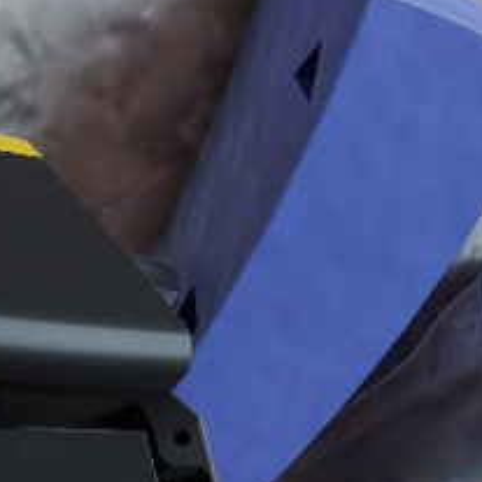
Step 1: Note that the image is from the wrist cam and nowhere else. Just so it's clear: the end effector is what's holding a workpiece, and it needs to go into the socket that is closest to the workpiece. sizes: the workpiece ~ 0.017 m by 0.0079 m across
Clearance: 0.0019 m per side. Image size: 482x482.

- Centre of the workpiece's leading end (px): (159, 308)
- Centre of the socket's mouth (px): (174, 340)
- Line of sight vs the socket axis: 72°
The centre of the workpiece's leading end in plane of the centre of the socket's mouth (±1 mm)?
No
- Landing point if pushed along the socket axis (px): (176, 312)
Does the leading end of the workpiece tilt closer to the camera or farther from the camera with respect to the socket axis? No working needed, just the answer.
Farther
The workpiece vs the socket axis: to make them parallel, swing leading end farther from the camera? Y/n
No
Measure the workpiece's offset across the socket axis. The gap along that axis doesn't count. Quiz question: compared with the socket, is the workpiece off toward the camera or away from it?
Away from it
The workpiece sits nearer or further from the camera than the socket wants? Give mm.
Further, 4 mm.
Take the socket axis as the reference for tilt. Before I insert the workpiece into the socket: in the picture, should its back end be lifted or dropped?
Dropped
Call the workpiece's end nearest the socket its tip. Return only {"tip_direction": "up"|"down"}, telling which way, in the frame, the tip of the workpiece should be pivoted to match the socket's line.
{"tip_direction": "up"}
